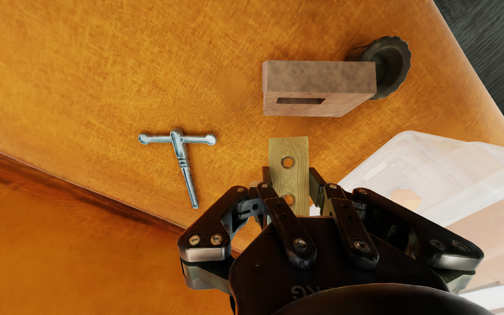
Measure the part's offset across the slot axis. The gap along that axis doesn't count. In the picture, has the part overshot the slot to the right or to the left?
It has overshot to the left.
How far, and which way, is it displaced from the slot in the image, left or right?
11.1 mm left
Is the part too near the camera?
No
